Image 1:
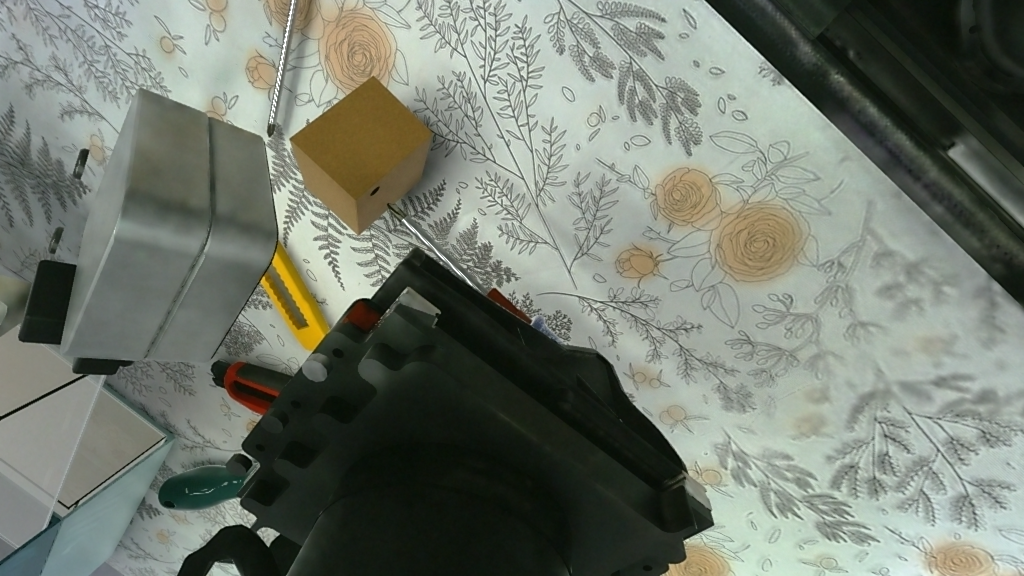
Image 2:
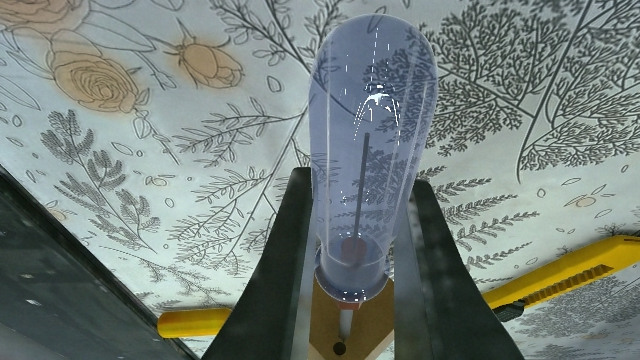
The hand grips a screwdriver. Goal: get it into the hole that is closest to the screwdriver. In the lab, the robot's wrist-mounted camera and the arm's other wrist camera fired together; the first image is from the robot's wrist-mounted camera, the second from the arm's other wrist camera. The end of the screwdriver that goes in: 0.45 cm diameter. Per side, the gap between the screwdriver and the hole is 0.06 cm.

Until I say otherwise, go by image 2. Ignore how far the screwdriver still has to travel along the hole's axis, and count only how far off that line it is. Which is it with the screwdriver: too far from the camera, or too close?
Too far from the camera, 2 mm.
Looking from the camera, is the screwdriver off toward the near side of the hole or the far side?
Far side
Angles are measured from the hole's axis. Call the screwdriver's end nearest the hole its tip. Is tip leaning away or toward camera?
away
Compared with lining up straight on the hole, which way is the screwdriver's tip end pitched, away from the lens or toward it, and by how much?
Away from the lens, 2°
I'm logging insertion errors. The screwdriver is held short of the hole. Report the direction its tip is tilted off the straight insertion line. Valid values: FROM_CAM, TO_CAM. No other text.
FROM_CAM
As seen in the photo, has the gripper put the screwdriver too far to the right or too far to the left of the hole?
It has put it too far to the right.
